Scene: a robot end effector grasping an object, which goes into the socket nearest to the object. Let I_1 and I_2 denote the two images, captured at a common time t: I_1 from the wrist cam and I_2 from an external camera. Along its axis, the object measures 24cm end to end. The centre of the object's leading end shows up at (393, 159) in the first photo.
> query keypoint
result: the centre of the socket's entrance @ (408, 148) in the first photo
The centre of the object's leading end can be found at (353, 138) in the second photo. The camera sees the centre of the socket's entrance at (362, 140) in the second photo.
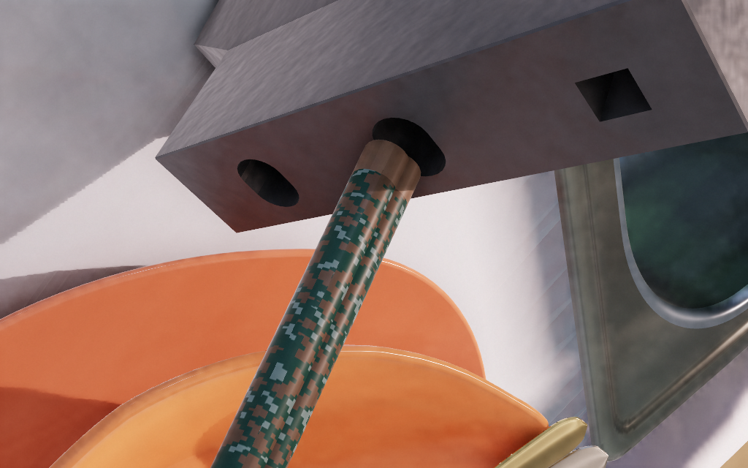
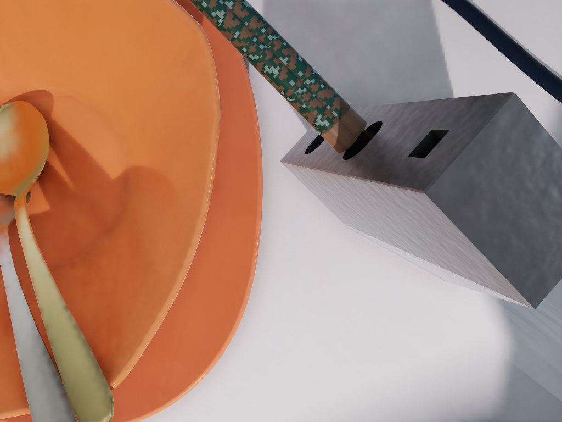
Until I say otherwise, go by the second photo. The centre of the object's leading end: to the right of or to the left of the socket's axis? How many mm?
left, 2 mm

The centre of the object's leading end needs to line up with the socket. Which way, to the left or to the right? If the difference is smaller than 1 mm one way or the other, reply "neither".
right

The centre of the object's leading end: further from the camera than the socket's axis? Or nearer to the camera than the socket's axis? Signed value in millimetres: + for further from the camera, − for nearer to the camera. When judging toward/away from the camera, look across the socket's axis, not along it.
+4

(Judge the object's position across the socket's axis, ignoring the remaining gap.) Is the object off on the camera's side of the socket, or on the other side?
the other side
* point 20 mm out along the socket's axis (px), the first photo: (373, 225)
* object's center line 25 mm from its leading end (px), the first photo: (347, 258)
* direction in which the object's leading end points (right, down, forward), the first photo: [0.36, -0.78, 0.51]
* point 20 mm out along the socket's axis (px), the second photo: (319, 95)
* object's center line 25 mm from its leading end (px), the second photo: (298, 83)
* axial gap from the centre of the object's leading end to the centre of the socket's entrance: 2 mm
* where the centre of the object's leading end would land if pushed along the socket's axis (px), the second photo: (356, 141)
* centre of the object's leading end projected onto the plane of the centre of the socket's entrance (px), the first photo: (396, 154)

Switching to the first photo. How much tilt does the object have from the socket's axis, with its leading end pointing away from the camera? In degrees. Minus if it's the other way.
-1
